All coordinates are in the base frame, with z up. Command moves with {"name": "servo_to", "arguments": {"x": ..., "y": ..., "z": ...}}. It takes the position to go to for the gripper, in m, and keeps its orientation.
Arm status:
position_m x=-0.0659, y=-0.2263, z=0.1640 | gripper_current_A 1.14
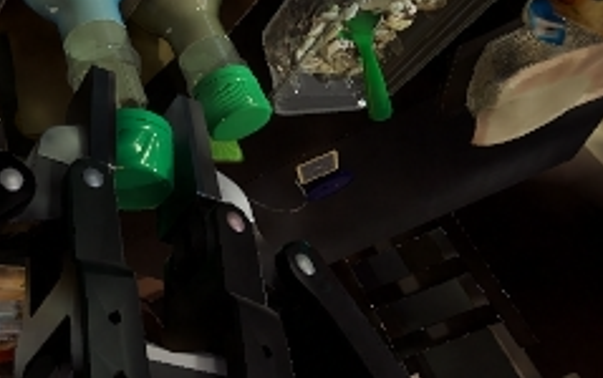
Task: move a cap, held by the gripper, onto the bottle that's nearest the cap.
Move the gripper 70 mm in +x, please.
{"name": "servo_to", "arguments": {"x": 0.0041, "y": -0.2263, "z": 0.1640}}
